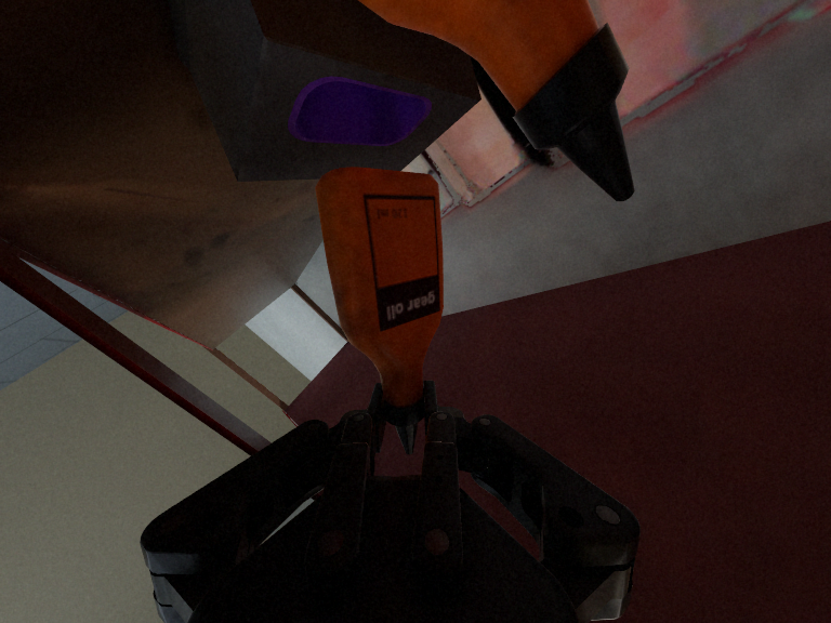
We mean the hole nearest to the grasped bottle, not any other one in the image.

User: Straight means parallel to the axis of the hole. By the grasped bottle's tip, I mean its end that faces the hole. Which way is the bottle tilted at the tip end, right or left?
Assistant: Right
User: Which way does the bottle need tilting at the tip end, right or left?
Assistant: Left
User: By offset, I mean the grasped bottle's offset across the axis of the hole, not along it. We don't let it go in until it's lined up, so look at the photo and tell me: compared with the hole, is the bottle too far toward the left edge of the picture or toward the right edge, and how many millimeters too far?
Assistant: Toward the left edge, 2 mm
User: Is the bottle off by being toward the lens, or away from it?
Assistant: Away from the lens, 2 mm.
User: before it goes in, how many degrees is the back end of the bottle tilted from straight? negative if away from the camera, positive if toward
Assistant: -8.3°
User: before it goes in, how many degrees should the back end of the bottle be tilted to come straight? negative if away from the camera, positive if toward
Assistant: +8.3°
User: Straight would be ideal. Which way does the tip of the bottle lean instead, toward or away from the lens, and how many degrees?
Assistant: Toward the lens, 8.3°
